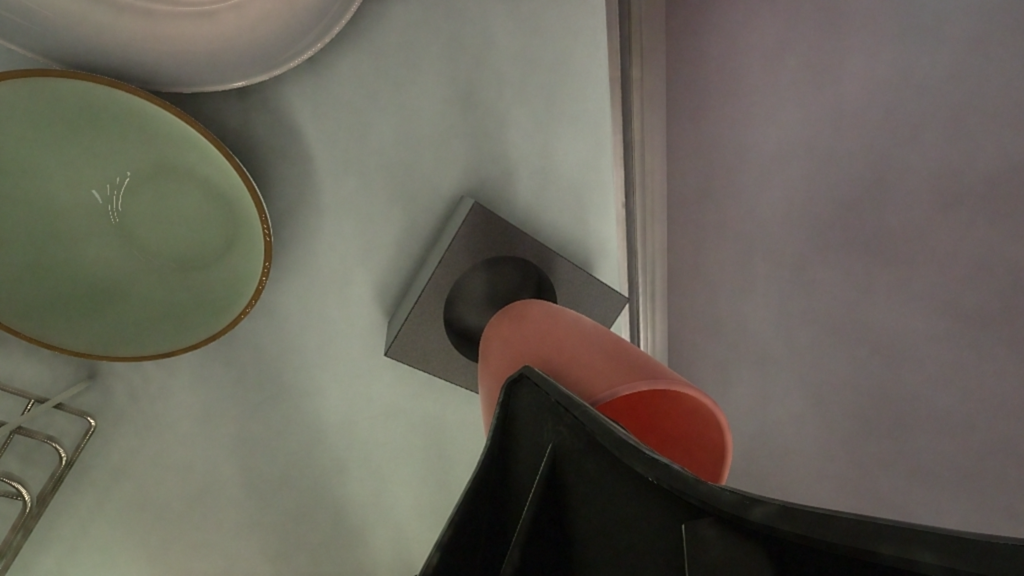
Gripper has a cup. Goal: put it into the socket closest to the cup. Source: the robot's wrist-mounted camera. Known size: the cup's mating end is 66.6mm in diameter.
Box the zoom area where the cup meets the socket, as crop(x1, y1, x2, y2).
crop(400, 200, 620, 420)
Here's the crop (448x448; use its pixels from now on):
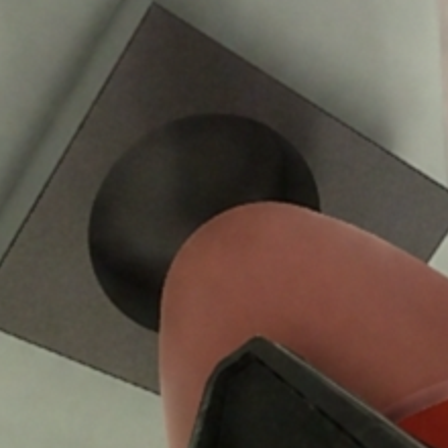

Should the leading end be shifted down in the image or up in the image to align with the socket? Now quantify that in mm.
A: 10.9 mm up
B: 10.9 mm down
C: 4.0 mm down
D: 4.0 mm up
A

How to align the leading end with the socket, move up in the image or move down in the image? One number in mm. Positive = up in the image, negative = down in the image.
10.9
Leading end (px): (255, 290)
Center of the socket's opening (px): (208, 230)
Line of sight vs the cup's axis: 32°
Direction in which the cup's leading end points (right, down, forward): [-0.26, -0.30, 0.92]
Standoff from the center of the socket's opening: 20.8 mm
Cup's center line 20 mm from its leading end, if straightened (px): (279, 323)
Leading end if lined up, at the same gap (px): (227, 257)
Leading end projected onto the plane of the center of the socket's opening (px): (235, 261)
